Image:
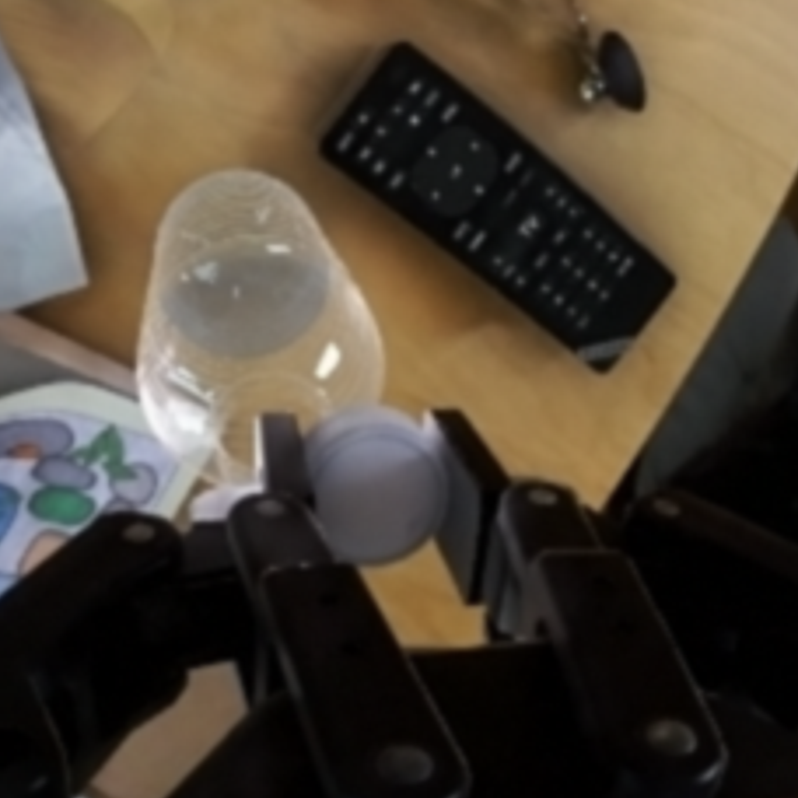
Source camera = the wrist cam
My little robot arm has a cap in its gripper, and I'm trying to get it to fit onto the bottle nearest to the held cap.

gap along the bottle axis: 28 mm
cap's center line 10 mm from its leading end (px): (372, 496)
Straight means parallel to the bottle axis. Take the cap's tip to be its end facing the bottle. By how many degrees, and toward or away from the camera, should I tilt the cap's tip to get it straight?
8 degrees, toward the camera.
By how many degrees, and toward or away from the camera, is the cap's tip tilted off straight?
8 degrees, away from the camera.
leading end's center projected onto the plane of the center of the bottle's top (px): (341, 418)
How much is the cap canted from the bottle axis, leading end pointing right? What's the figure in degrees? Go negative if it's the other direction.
-2
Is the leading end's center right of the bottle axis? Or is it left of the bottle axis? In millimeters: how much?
right, 15 mm
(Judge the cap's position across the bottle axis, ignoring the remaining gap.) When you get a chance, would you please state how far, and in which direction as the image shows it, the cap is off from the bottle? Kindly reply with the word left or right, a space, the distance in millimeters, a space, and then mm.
right 15 mm
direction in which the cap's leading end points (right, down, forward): [-0.03, -0.20, 0.98]
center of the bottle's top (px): (271, 432)
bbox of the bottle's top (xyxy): [206, 372, 335, 489]
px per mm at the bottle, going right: 4.7
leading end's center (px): (363, 477)
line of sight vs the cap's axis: 22 degrees
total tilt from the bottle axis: 8 degrees
